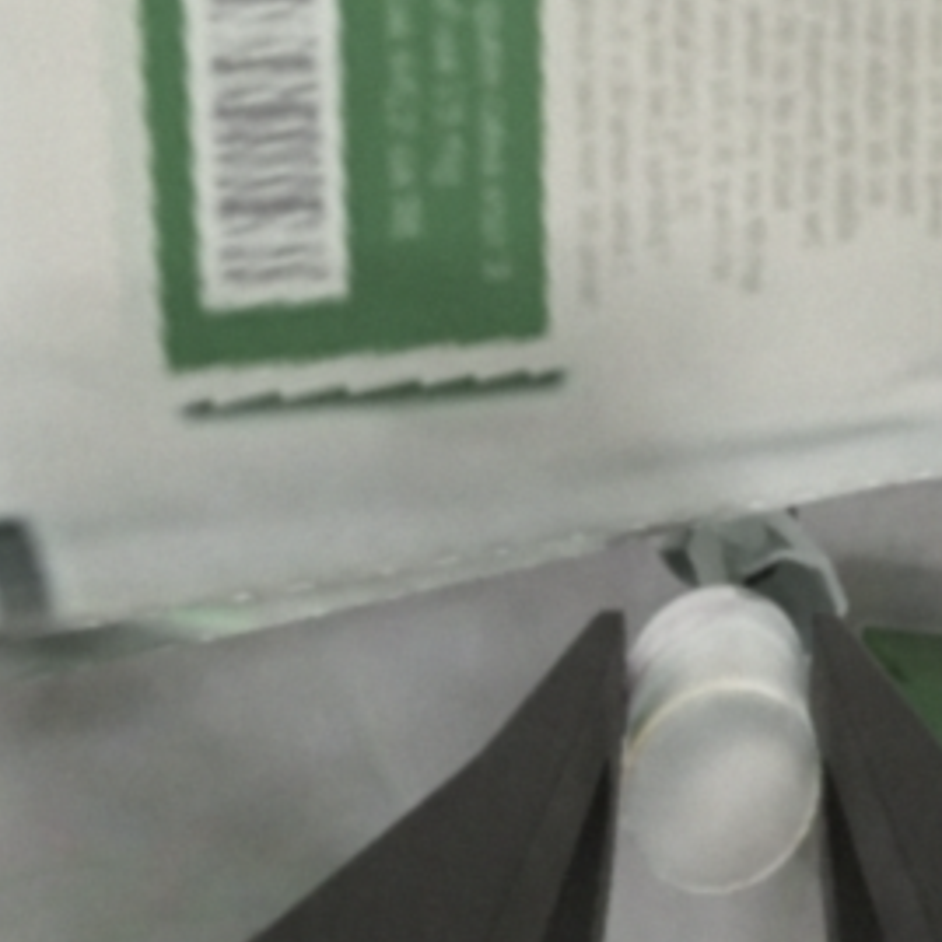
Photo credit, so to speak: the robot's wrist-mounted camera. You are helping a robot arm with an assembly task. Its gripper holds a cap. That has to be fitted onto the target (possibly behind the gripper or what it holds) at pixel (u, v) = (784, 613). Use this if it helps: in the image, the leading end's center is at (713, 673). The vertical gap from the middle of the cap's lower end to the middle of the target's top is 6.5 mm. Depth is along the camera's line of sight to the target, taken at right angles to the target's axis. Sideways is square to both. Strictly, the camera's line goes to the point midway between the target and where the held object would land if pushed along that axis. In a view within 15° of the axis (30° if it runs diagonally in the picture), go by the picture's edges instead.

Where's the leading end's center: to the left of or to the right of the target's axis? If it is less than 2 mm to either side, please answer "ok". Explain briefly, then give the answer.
Leading end at (713, 673), target at (784, 613)
Gap along the axis ≈ 6.5 mm
Pushed straight on, it lands at (703, 647)
Its miss has a component of 87.9 px left
Scale that way ≈ 7.78 px/mm
Offset = 87.9 / 7.78 = 11.3 mm
Final answer: left
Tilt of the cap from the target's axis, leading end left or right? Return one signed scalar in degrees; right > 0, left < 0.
5
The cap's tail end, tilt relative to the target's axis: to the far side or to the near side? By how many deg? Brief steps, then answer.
Leading end at (713, 673)
20 mm back along its center line: (718, 744)
If it were straight, that would be at (752, 776)
The difference has a component of 42.2 px to the near side
At about 9.34 px/mm, that's 42.2 / 9.34 = 4.5 mm
Its tail end leans asin(4.5 / 20) = 13° that way, so its leading end points to the far side
Final answer: near side, 13°
